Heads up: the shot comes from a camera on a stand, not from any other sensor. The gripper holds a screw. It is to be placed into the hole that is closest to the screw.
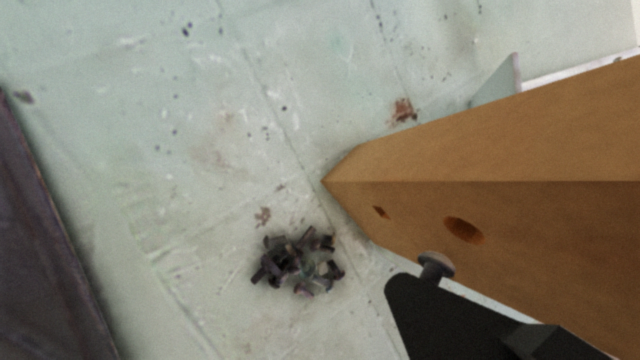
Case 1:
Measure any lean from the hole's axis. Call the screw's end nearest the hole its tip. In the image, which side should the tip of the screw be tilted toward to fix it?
Right

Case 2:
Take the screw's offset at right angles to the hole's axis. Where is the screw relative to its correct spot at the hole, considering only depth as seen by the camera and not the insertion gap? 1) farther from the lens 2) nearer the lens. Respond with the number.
2

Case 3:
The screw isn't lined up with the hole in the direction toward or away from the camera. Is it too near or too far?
Too near

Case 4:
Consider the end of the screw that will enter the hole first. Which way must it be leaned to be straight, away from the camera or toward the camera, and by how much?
Toward the camera, 8°

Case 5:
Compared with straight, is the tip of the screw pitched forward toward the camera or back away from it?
The tip is pitched back away from the camera.
